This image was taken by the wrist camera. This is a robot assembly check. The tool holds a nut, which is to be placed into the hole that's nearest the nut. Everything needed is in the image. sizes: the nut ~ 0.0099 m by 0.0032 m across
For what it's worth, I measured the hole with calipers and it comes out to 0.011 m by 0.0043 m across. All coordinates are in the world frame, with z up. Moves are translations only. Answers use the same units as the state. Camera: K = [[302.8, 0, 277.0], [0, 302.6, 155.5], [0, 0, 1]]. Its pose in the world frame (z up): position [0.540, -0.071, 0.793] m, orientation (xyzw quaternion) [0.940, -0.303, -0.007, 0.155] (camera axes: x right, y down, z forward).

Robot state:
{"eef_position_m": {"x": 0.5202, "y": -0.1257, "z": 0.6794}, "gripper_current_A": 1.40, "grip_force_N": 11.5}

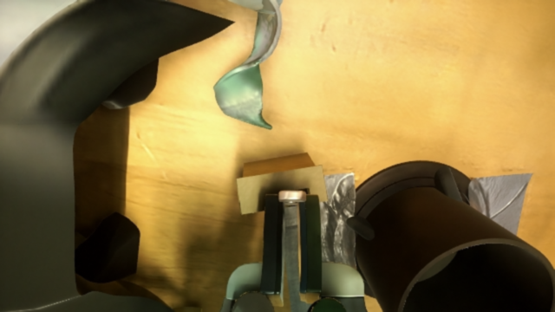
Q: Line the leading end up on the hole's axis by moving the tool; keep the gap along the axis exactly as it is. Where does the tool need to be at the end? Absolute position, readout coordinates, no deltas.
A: {"x": 0.5241, "y": -0.1254, "z": 0.6788}
